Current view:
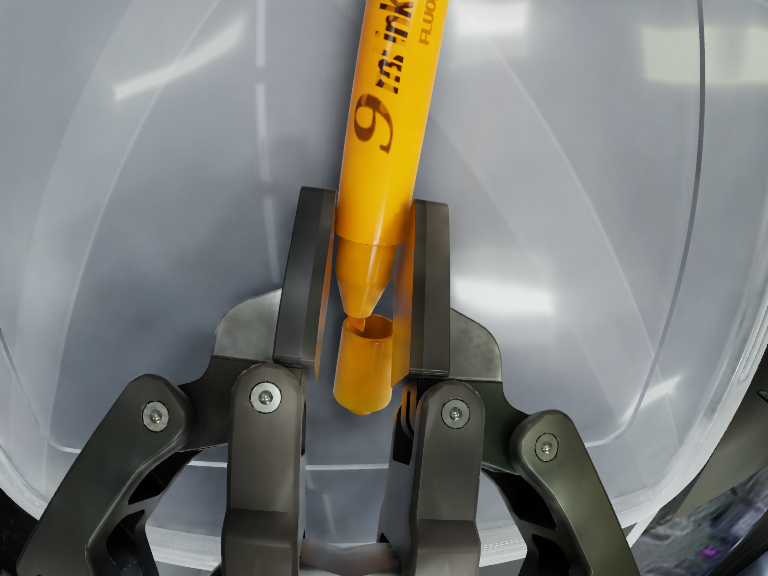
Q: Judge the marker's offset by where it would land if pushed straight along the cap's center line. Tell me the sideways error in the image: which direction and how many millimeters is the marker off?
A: Left, 4 mm
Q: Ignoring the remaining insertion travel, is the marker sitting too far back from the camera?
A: No.
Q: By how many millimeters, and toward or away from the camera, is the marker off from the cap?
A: 6 mm toward the camera.
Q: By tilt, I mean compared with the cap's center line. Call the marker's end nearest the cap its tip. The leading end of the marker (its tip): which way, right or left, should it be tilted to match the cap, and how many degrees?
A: Right, 2°
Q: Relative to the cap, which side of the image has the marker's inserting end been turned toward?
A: Left
